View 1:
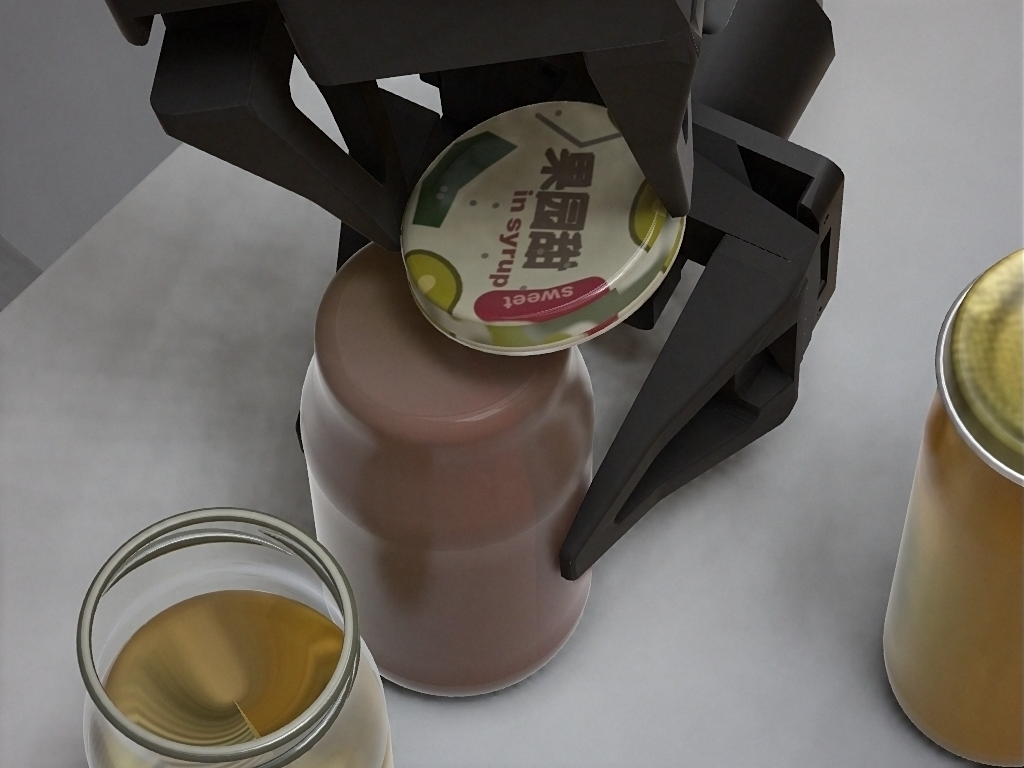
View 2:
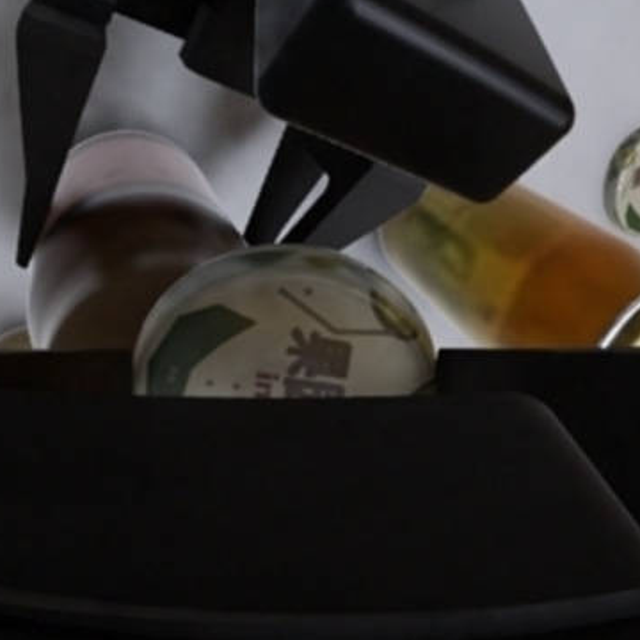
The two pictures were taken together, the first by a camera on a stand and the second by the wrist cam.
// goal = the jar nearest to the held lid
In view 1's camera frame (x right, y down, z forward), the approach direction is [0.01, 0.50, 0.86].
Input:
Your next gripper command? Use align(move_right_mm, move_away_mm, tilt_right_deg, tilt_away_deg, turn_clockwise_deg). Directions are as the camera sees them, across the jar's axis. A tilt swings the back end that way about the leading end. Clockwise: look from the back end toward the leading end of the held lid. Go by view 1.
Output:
align(-21.6, -8.0, 16, -6, 0)
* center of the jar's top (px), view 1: x=442, y=321
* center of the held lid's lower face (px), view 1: x=546, y=237
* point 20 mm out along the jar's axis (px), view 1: x=439, y=269
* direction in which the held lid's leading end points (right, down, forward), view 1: [0.29, 0.56, 0.78]
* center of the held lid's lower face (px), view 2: x=284, y=386
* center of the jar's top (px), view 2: x=166, y=390
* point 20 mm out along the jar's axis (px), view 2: x=182, y=447
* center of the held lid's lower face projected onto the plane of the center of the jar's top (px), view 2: x=260, y=339
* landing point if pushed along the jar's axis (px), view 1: x=546, y=286
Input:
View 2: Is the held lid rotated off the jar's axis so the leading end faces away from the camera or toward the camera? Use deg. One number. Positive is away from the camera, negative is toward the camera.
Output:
9
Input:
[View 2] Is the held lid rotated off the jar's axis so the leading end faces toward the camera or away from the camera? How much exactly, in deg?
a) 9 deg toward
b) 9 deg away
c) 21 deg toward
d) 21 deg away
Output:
b
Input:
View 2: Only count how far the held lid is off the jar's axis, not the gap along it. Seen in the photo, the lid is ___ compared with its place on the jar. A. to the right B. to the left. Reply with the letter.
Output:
A
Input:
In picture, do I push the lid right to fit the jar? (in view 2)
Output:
No
